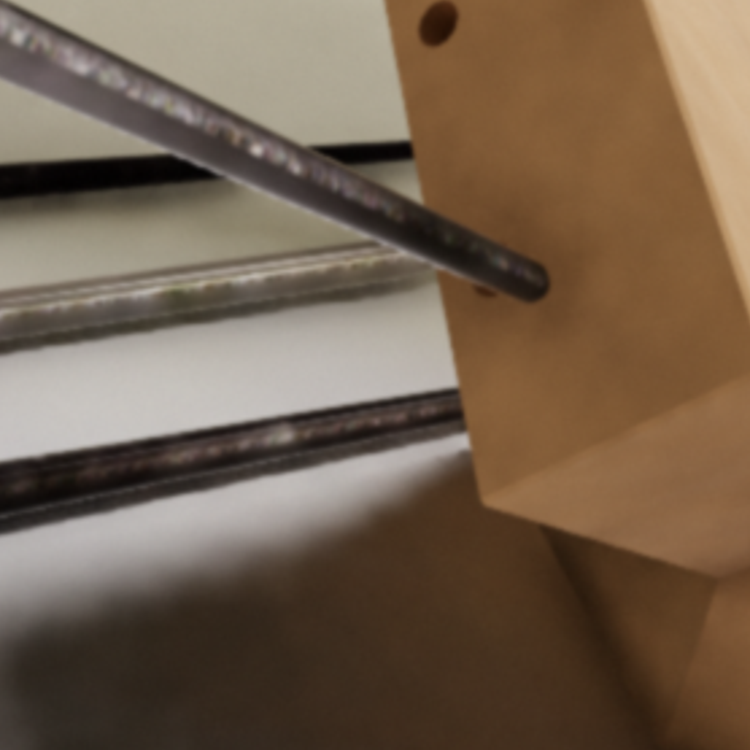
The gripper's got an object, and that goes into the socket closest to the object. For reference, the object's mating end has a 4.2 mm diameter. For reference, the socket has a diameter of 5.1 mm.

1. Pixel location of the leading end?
(540, 287)
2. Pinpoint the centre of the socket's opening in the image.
(492, 269)
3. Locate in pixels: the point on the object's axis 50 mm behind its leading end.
(108, 87)
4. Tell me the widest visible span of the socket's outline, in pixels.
58 px
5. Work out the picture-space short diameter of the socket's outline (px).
43 px
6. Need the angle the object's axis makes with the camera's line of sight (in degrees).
39°
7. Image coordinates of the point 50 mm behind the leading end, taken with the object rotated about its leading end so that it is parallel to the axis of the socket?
(101, 84)
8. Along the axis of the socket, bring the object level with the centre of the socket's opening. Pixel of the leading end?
(547, 290)
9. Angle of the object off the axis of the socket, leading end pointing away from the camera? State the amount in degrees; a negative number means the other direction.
1
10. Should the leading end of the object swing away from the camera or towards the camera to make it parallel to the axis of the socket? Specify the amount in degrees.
Towards, 1°
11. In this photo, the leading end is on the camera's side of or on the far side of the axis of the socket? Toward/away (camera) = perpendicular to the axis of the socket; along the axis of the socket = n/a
Camera's side
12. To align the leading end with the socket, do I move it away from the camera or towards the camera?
Away
